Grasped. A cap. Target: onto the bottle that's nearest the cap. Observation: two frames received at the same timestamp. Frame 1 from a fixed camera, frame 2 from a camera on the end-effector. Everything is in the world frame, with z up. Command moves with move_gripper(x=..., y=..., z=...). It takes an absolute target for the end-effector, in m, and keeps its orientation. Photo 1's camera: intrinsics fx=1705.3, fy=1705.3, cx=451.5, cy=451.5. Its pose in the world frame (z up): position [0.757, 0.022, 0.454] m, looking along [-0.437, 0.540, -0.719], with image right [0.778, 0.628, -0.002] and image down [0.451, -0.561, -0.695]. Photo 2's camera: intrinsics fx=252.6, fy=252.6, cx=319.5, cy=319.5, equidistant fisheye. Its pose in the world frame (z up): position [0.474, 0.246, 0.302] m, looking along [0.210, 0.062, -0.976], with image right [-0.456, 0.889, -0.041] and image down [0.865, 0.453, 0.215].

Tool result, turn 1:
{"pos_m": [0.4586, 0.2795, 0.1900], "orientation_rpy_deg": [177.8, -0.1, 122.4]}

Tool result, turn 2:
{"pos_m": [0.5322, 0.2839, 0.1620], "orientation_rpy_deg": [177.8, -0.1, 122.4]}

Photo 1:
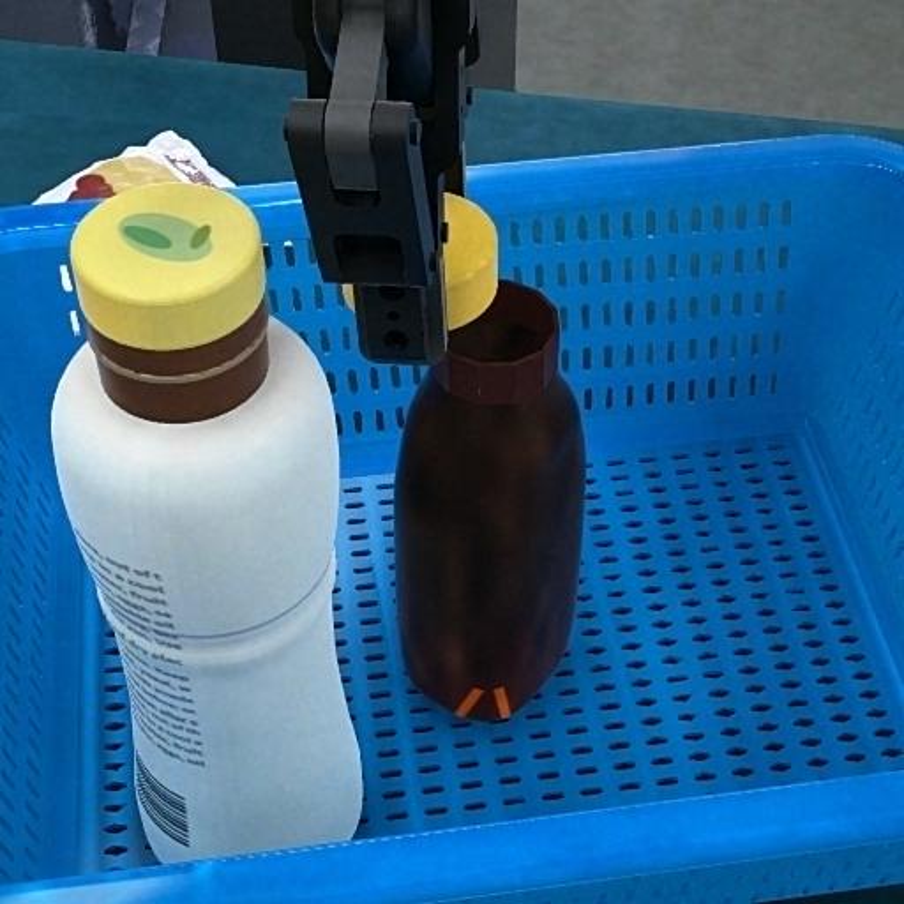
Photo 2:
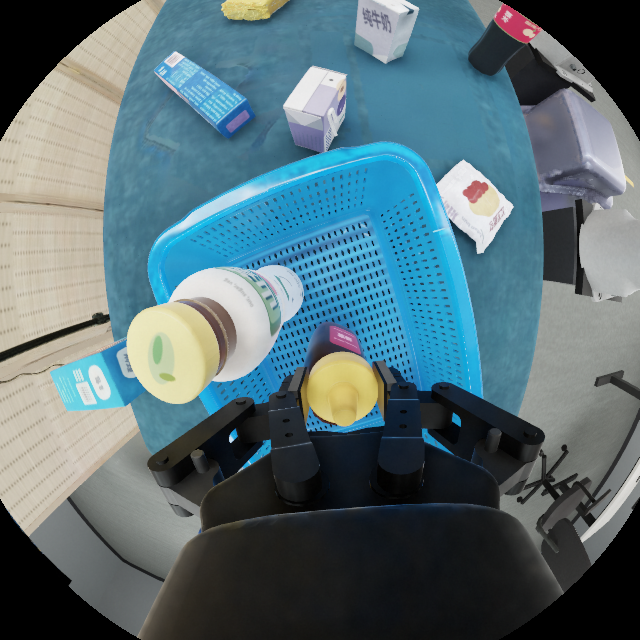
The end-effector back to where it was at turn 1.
move_gripper(x=0.4586, y=0.2795, z=0.1900)
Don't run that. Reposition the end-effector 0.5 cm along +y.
move_gripper(x=0.5322, y=0.2889, z=0.1620)
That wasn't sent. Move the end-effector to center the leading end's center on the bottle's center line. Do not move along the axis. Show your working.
Now at [0.5322, 0.2839, 0.1620]
Move by [0.0195, 0.0069, 0.0000]
x: 0.5322 + 0.0195 = 0.5517
y: 0.2839 + 0.0069 = 0.2908
z: 0.1620 + 0.0000 = 0.1620
=> move_gripper(x=0.5517, y=0.2908, z=0.1620)
